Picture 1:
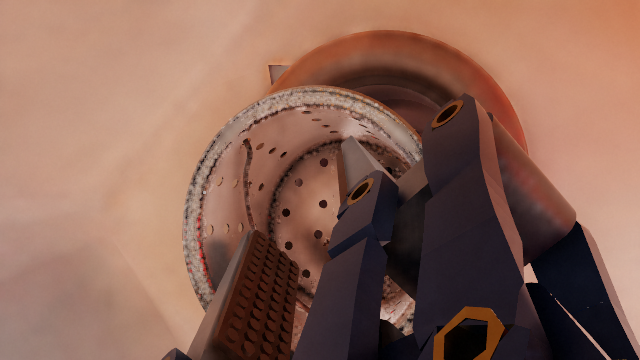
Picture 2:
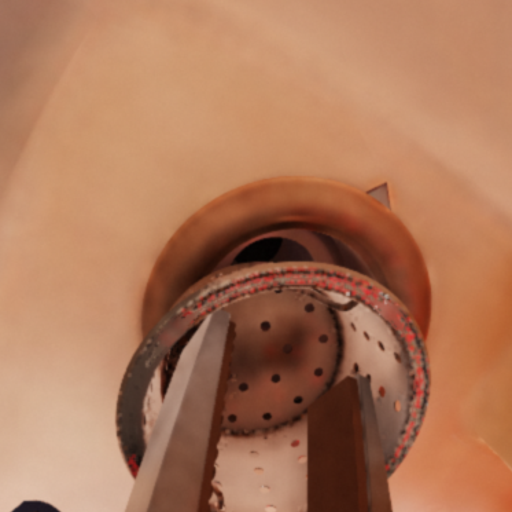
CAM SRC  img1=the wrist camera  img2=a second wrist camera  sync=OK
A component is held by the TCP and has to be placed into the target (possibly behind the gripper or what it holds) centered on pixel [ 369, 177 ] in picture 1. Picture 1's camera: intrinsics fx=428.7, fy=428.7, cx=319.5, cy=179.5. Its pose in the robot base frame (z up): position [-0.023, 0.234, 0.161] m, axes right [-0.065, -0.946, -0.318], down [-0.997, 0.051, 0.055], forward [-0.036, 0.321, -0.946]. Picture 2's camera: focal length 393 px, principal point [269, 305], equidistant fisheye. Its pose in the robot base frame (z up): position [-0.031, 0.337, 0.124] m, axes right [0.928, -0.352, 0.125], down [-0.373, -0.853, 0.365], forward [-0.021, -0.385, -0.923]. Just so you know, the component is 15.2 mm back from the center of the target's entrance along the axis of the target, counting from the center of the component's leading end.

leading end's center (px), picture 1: [346, 223]
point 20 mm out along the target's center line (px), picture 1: [357, 180]
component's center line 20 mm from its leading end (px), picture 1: [328, 225]
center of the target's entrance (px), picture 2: [296, 335]
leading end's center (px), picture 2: [253, 356]
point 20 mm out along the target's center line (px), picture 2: [308, 361]
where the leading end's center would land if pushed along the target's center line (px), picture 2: [250, 336]
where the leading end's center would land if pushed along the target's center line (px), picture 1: [356, 218]
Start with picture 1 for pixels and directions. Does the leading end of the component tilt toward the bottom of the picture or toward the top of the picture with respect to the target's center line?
down
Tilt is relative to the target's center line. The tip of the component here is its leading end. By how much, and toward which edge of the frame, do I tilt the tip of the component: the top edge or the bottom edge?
7° toward the top edge
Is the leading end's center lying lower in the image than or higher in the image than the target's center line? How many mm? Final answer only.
16.3 mm lower
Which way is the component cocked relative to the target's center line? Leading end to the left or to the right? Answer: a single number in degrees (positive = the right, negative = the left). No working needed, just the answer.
2
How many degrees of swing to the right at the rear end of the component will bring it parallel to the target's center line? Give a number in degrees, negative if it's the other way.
2
